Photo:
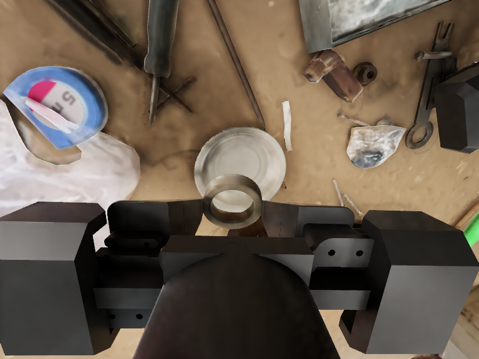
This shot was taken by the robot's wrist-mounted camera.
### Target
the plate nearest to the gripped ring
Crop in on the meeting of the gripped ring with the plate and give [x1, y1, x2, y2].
[100, 10, 350, 260]
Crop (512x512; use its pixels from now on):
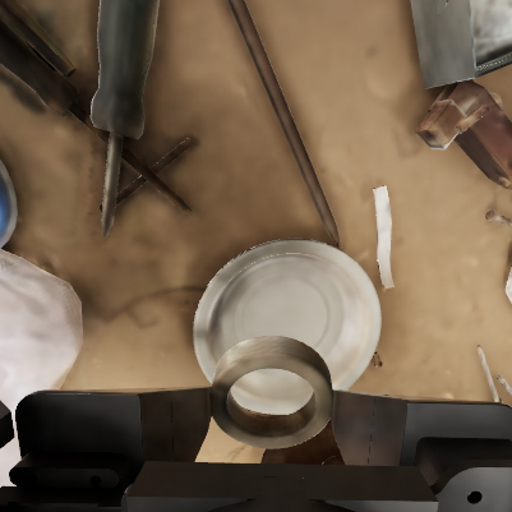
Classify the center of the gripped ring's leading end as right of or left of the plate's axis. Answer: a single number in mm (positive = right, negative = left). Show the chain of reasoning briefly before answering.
Leading end at x=272, y=384, plate at x=291, y=335
Gap along the axis ≈ 55.9 mm
Pushed straight in, it lands at x=256, y=330
Its miss has a component of 30.7 px left
Scale that way ≈ 1.85 px/mm
Offset = 30.7 / 1.85 = 16.6 mm
=> -16.6
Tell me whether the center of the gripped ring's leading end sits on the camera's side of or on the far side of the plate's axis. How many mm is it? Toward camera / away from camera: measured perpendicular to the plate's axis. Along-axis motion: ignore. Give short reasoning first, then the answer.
Leading end at x=272, y=384, plate at x=291, y=335
Gap along the axis ≈ 55.9 mm
Pushed straight in, it lands at x=256, y=330
Its miss has a component of 17.4 px towards the camera
Scale that way ≈ 1.66 px/mm
Offset = 17.4 / 1.66 = 10.5 mm
=> camera's side, 10.5 mm
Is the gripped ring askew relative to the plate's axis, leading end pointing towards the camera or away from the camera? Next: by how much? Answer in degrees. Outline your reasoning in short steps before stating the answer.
Leading end at x=272, y=384
10 mm back along its center line: x=271, y=400
If it were straight, that would be at x=275, y=397
The difference has a component of 1.4 px away from the camera
At about 2.09 px/mm, that's 1.4 / 2.09 = 0.7 mm
Its rear end leans asin(0.7 / 10) = 4° that way, so its leading end points towards the camera
=> towards, 4 degrees
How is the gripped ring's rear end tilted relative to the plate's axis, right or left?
left
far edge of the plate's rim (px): x=315, y=403
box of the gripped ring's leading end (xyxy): [213, 334, 330, 427]
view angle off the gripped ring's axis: 39 degrees
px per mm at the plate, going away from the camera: 1.6
